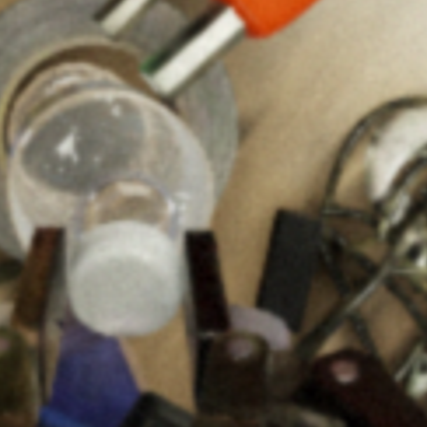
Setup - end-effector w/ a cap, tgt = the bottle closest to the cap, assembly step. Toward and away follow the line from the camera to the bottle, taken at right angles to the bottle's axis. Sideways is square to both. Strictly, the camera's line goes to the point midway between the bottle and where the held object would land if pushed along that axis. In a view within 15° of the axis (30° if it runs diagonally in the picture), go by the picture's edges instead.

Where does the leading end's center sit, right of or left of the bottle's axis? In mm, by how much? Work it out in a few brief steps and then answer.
Leading end at (125, 266), bottle at (130, 227)
Gap along the axis ≈ 26.7 mm
Pushed straight on, it lands at (114, 235)
Its miss has a component of 18.4 px left
Scale that way ≈ 3.82 px/mm
Offset = 18.4 / 3.82 = 4.8 mm
Answer: left, 4.8 mm
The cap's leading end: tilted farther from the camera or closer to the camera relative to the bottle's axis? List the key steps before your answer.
Leading end at (125, 266)
10 mm back along its center line: (124, 296)
If it were straight, that would be at (130, 279)
The difference has a component of 14.1 px farther from the camera
At about 4.25 px/mm, that's 14.1 / 4.25 = 3.3 mm
Its back end leans asin(3.3 / 10) = 19° that way, so its leading end points closer to the camera
Answer: closer
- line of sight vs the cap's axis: 42 degrees
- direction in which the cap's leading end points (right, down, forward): [0.00, -0.56, 0.83]
